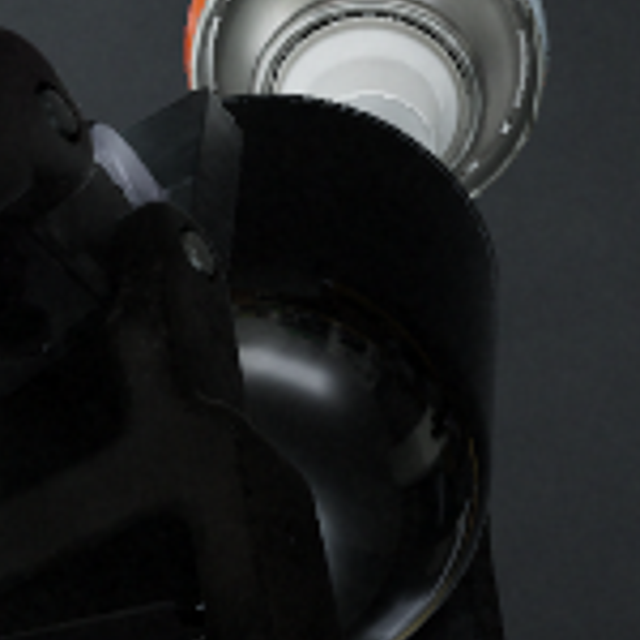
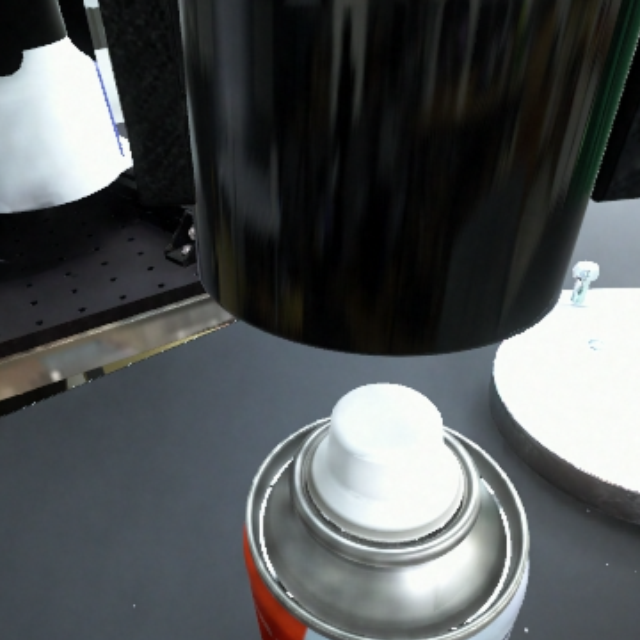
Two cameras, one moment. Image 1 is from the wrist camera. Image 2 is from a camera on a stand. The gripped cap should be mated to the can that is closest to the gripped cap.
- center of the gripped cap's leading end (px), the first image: (280, 294)
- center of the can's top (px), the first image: (370, 154)
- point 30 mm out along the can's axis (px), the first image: (373, 278)
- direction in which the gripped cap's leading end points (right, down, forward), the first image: [0.14, -0.51, 0.85]
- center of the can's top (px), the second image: (385, 417)
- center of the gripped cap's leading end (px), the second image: (371, 255)
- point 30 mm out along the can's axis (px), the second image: (395, 245)
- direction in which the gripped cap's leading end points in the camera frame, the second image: [0.02, 0.81, 0.59]
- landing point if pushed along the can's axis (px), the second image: (368, 363)
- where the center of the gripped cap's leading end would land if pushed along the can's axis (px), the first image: (286, 207)

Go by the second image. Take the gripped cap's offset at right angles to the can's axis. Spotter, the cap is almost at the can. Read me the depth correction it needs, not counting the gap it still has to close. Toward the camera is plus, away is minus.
+13 mm

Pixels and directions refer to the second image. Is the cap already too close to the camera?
No

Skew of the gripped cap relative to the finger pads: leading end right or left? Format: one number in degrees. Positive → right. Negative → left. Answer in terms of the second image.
-1

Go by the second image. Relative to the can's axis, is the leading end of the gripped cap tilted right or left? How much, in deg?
left, 4°

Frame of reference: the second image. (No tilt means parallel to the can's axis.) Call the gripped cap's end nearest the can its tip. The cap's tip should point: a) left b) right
b

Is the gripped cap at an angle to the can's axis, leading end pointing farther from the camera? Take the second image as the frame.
no

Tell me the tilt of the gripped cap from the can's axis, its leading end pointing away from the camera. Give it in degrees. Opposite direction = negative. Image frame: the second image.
-4
